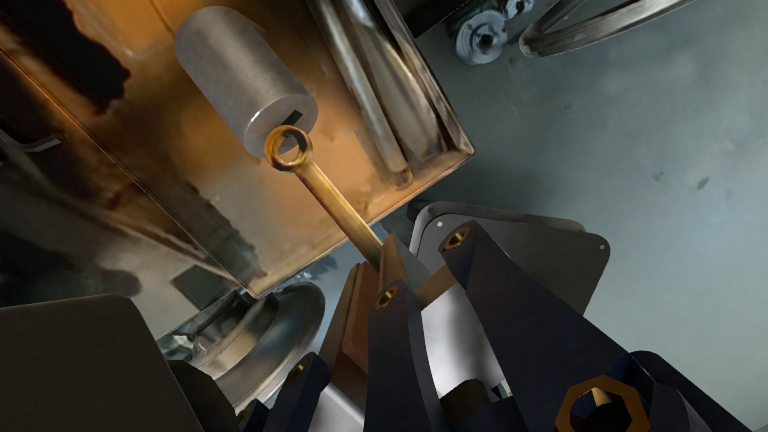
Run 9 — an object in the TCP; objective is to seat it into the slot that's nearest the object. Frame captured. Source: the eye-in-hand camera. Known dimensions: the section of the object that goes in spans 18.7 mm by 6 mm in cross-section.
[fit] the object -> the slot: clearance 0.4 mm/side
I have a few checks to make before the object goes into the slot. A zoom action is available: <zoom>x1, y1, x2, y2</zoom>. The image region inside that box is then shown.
<zoom>220, 80, 390, 250</zoom>
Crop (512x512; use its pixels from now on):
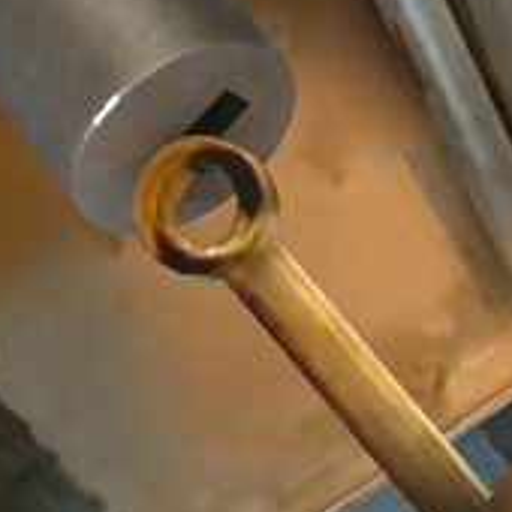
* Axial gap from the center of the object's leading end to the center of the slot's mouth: 1.1 mm
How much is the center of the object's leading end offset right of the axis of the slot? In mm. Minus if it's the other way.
-4.2
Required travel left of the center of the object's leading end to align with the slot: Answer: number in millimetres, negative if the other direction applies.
-4.2
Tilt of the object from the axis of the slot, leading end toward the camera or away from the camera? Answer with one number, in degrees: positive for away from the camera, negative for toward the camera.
-5
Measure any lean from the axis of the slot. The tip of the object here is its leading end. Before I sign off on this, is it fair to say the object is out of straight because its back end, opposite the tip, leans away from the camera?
Yes
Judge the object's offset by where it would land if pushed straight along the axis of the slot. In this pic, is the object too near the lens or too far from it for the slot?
Too near
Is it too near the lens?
Yes
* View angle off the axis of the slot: 57°
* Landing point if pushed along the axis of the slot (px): (160, 154)
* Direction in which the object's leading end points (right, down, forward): [-0.65, -0.75, 0.12]
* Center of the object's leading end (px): (165, 160)
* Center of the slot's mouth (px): (192, 145)
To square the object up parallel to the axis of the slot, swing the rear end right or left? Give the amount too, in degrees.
Left, 1°
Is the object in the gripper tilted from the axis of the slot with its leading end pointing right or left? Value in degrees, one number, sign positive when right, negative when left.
-1
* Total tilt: 5°
